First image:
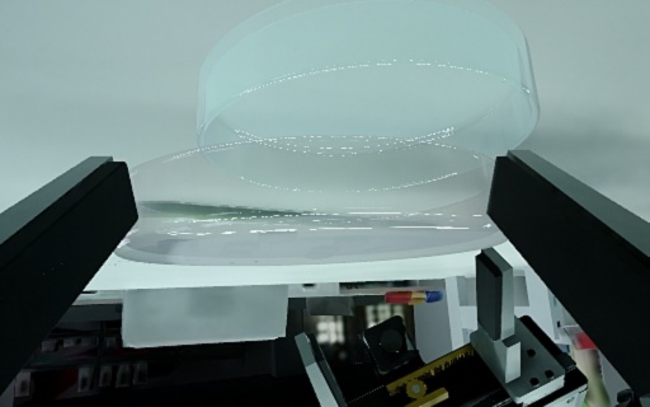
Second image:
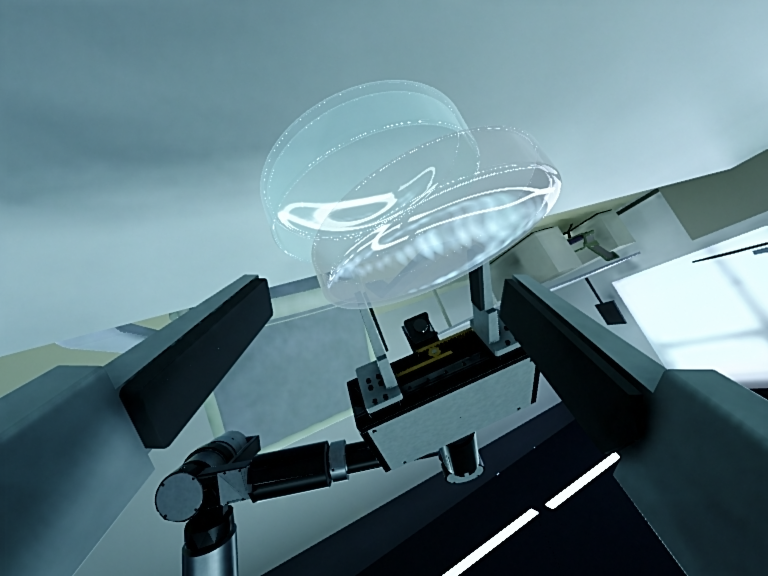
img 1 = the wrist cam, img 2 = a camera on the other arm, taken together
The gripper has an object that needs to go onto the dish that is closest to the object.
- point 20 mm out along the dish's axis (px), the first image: (368, 215)
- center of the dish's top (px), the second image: (380, 214)
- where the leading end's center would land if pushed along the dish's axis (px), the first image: (310, 152)
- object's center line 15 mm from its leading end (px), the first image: (314, 247)

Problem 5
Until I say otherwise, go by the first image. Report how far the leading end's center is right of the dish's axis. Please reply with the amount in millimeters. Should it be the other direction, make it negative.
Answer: -16.0

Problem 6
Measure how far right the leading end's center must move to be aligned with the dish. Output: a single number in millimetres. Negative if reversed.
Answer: 16.0
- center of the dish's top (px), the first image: (363, 151)
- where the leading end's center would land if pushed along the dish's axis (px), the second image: (412, 203)

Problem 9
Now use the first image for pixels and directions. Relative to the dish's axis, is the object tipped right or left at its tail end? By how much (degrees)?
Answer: left, 1 deg

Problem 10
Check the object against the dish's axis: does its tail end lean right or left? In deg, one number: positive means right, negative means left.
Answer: -1

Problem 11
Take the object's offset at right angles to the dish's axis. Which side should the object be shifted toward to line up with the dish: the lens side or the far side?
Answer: the far side
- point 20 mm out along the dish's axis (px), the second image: (396, 251)
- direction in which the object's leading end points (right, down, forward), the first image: [-0.04, -0.98, 0.19]
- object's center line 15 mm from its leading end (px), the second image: (437, 256)
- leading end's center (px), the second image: (423, 228)
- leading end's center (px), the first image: (312, 197)

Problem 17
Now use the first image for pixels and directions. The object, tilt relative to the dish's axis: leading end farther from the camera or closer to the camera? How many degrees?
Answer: closer, 2 deg

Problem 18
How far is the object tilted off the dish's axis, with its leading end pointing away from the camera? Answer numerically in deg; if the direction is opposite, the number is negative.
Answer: -2
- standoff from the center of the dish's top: 13.9 mm

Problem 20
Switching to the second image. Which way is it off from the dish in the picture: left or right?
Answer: Right

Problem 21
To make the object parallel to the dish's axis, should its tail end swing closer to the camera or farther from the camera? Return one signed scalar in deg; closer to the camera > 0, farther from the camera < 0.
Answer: -2

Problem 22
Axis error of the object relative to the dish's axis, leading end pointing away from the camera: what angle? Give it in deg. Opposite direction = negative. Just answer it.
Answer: 2
